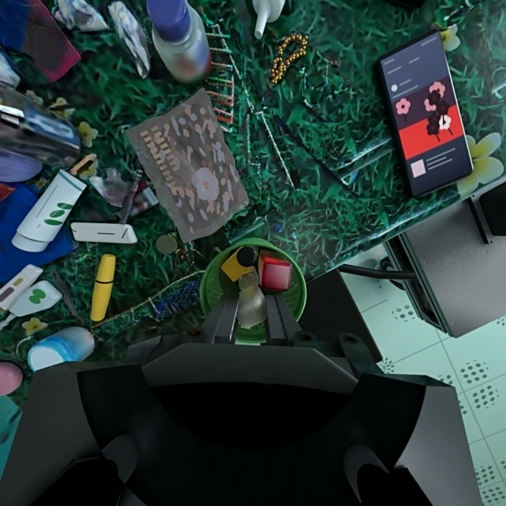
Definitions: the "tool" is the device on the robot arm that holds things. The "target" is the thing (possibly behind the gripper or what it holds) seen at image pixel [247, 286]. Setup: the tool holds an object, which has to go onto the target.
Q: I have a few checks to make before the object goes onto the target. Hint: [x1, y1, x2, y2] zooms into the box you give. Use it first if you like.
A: [200, 240, 300, 340]
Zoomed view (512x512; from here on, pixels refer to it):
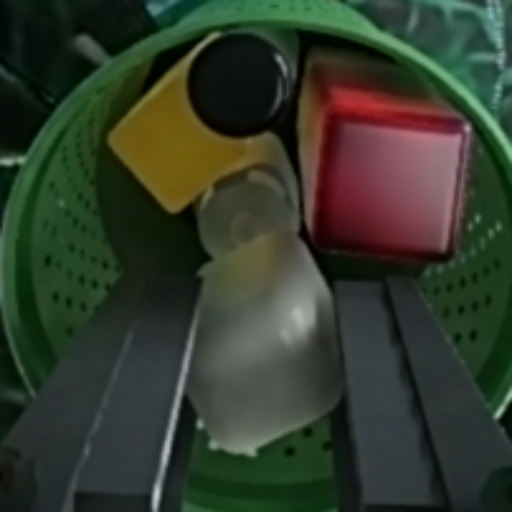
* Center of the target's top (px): (244, 235)
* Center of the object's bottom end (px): (263, 296)
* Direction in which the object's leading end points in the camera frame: [0.01, -0.11, 0.99]
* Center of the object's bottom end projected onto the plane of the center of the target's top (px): (266, 234)
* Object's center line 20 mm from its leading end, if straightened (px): (261, 348)
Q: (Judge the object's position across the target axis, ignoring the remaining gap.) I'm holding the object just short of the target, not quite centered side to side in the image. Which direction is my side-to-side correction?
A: Leftward.
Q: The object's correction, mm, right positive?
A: -4.5 mm
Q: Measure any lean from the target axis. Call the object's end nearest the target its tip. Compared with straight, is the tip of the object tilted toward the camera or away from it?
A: The tip is tilted 3° away from the camera.
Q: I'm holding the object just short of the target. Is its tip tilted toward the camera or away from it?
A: Away from the camera.
